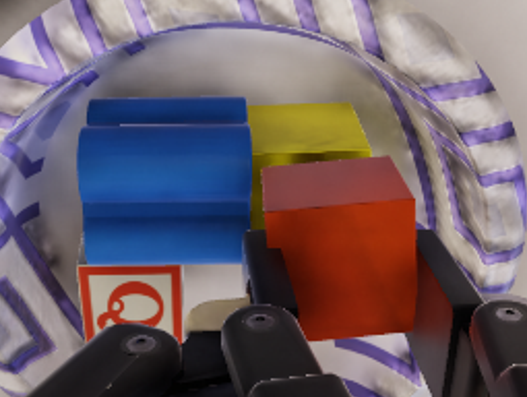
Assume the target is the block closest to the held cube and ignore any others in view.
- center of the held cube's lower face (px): (330, 221)
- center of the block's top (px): (309, 206)
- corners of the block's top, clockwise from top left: (248, 153), (372, 149), (365, 253), (250, 259)
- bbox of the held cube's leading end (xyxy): [261, 154, 394, 284]
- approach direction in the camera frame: [-0.04, -0.53, 0.85]
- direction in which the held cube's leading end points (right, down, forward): [0.02, -0.38, 0.93]
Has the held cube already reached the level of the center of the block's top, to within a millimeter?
no
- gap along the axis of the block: 12 mm
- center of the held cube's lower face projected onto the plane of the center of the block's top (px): (323, 196)
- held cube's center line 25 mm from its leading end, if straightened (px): (347, 285)
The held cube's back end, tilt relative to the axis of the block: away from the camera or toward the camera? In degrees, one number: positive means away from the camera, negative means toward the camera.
-10
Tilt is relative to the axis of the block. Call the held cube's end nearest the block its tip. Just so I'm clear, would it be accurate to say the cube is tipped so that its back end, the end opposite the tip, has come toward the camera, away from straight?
Yes
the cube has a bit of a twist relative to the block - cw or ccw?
ccw
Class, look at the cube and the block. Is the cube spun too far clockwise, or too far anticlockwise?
anticlockwise
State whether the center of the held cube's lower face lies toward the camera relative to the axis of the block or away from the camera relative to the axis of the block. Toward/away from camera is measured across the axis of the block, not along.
toward
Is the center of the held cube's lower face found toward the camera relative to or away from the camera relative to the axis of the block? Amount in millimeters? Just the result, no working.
toward, 2 mm
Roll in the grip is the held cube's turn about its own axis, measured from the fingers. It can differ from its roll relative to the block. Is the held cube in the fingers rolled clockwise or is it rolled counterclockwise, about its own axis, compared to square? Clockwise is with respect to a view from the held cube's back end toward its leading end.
counterclockwise
